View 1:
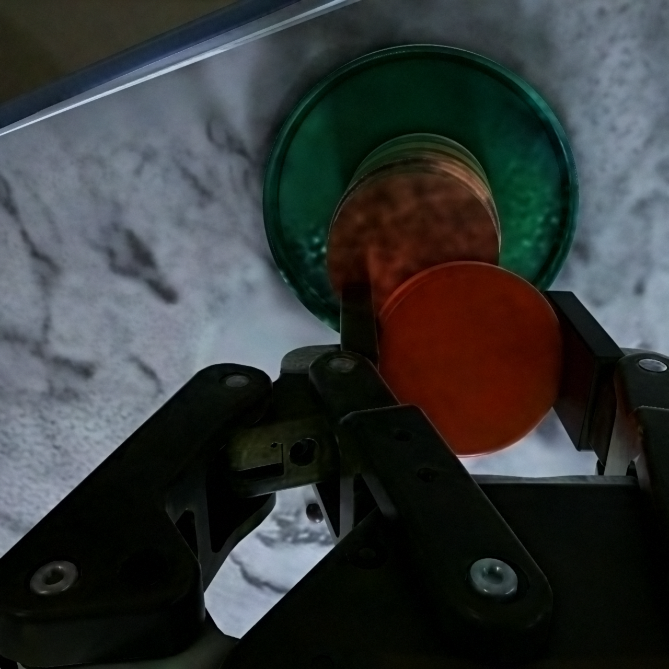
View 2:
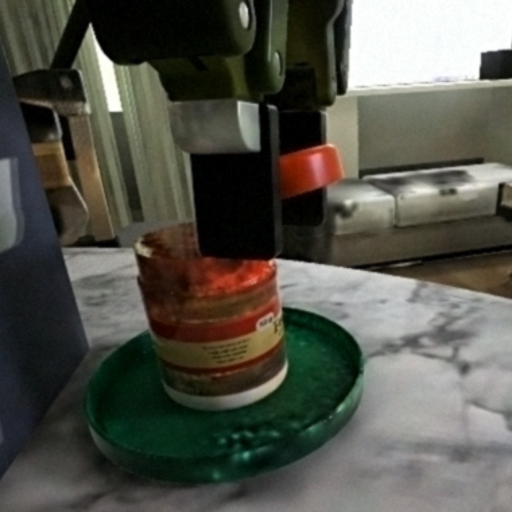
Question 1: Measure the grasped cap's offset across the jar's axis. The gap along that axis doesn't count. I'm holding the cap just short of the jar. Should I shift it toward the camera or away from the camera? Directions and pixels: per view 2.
I should shift it toward the camera.
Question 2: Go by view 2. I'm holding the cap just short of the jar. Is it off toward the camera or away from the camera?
It's off away from the camera.
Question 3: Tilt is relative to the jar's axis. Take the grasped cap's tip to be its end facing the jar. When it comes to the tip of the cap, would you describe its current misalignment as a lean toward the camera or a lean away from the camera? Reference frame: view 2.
Toward
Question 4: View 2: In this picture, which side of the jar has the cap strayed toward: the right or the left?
It has strayed toward the right.
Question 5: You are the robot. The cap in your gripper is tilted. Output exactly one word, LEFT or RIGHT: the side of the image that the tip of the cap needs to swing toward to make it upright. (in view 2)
LEFT
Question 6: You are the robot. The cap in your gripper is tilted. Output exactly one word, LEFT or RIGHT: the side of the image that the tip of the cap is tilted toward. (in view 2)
RIGHT
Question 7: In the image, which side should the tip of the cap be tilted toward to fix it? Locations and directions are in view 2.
Left
